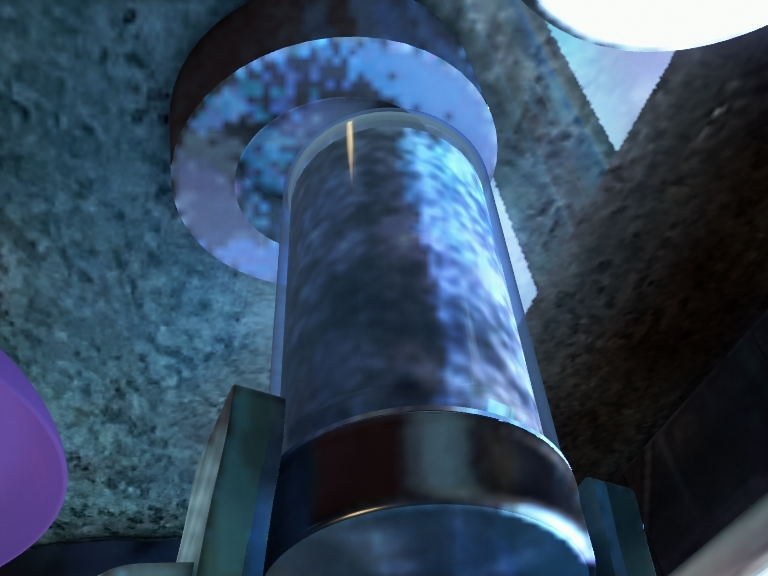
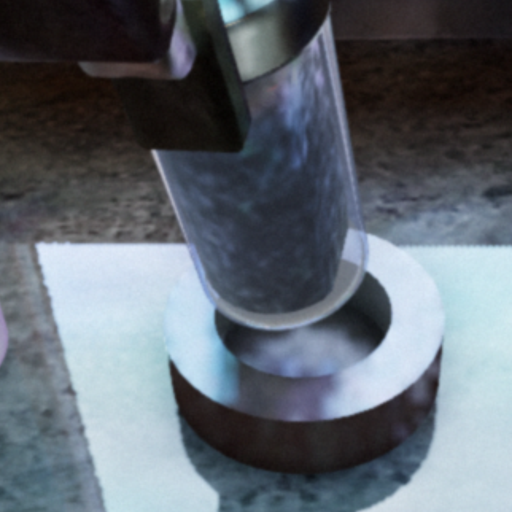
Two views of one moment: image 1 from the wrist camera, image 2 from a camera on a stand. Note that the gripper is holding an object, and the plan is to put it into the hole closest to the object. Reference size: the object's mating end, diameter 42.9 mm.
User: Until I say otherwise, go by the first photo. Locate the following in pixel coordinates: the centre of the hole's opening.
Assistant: (339, 181)
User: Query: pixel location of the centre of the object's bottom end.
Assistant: (386, 193)
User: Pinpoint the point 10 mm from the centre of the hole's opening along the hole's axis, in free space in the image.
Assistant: (346, 213)
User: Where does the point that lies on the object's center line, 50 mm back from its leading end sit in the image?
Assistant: (402, 365)
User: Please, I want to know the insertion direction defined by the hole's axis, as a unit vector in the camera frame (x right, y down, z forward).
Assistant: [-0.18, -0.75, 0.63]
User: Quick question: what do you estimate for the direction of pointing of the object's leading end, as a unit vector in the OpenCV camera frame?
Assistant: [-0.05, -0.65, 0.75]
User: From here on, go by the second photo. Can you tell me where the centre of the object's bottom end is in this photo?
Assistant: (285, 266)
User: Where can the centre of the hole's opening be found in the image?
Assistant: (302, 311)
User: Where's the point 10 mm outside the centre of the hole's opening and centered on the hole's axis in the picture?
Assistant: (301, 282)
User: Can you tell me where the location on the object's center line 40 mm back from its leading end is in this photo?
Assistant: (255, 154)
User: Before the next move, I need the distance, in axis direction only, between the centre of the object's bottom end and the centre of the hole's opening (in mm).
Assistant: 7.8 mm
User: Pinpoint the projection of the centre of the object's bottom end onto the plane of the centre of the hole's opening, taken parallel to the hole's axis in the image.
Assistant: (286, 289)
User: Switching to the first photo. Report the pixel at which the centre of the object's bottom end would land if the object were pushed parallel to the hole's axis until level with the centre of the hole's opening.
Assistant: (379, 168)
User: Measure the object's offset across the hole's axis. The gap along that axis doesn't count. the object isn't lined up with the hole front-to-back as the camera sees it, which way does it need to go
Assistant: back, away from the camera
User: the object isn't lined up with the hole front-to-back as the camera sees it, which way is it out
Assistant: forward, toward the camera
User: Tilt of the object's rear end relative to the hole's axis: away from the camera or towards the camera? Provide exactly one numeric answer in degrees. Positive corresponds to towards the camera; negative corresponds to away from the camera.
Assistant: 10
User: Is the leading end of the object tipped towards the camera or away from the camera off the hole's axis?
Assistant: away
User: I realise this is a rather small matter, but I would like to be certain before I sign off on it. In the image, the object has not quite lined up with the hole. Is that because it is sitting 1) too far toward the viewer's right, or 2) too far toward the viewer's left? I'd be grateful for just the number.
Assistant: 1
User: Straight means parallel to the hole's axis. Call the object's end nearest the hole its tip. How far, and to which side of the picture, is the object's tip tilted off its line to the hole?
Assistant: 6° to the right
